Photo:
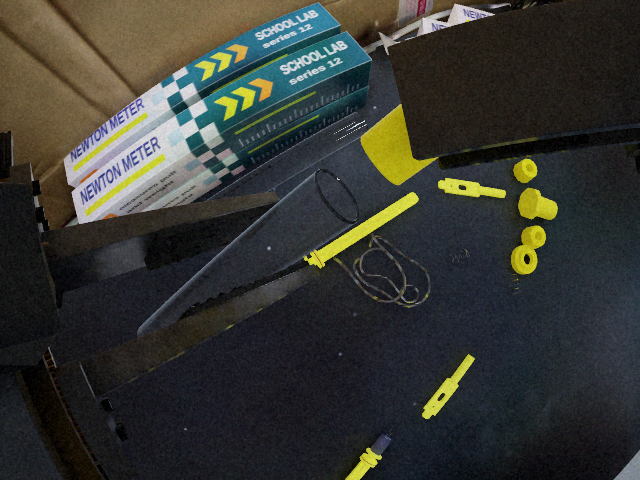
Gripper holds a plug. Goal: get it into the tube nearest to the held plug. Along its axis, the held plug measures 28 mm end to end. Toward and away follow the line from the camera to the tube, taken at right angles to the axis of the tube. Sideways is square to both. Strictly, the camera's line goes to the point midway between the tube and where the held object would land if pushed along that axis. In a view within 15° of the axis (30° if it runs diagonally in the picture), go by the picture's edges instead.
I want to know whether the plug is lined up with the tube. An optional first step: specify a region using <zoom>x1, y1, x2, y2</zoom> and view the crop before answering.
<zoom>260, 70, 450, 260</zoom>
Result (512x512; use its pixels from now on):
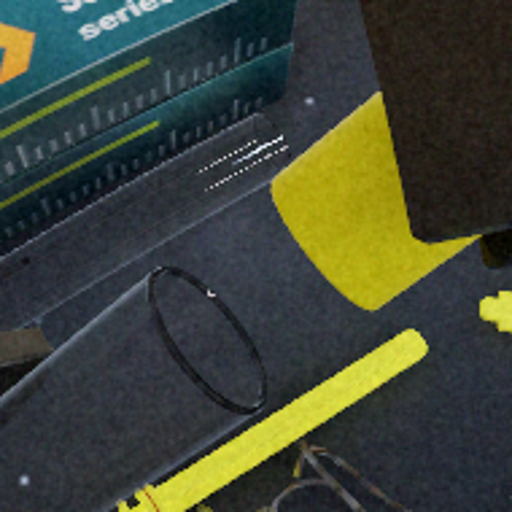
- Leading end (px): (323, 244)
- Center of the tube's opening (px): (212, 337)
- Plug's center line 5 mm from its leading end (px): (364, 214)
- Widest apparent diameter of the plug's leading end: 167 px
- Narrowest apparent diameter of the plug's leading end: 39 px
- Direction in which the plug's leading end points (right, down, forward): [-0.70, 0.51, 0.51]
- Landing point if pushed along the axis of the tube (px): (199, 336)
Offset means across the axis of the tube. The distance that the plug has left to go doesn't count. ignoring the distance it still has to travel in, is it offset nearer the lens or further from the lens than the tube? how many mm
nearer the lens, 2.8 mm
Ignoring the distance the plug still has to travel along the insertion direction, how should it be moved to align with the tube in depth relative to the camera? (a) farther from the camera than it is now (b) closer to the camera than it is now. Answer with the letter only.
a
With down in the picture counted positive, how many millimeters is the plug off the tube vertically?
-0.9 mm
